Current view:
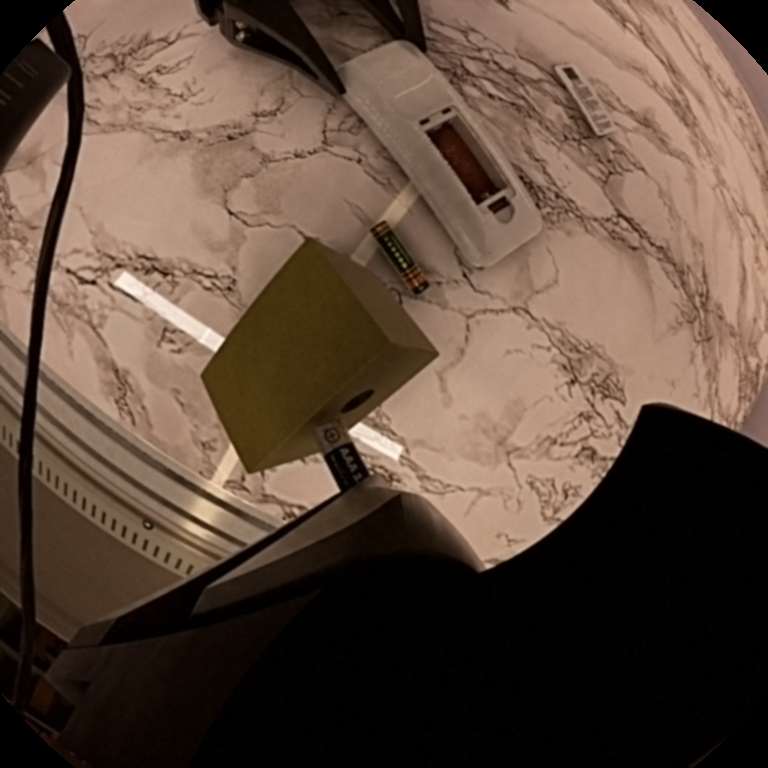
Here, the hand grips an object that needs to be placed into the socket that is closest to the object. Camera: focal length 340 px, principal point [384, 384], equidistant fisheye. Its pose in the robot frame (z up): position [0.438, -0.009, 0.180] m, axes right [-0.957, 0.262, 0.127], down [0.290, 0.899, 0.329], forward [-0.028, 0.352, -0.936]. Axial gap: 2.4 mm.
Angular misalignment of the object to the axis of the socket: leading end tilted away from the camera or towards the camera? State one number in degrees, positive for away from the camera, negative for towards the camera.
4

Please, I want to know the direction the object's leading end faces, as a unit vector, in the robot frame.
[0.21, -0.75, -0.63]

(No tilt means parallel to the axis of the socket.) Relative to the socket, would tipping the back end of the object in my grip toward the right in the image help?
Yes

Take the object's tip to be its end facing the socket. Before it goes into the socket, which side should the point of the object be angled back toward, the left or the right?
It should be angled back toward the left.

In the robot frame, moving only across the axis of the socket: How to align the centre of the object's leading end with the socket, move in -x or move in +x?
-x

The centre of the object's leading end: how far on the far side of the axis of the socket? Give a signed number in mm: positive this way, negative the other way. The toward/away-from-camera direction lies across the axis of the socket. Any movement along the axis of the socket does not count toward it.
-7.7

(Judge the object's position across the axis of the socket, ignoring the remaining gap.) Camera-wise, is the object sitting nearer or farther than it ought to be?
nearer

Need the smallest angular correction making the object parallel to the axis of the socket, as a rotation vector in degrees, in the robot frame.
[-4, -4, 4]
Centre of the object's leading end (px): [325, 424]
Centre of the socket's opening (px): [357, 401]
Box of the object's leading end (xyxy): [310, 415, 340, 432]
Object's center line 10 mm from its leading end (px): [340, 453]
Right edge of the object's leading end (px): [340, 416]
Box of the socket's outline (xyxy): [340, 389, 374, 413]
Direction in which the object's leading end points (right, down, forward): [-0.48, -0.82, 0.32]
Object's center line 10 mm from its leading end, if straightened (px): [343, 451]
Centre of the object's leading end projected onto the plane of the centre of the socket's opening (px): [321, 417]
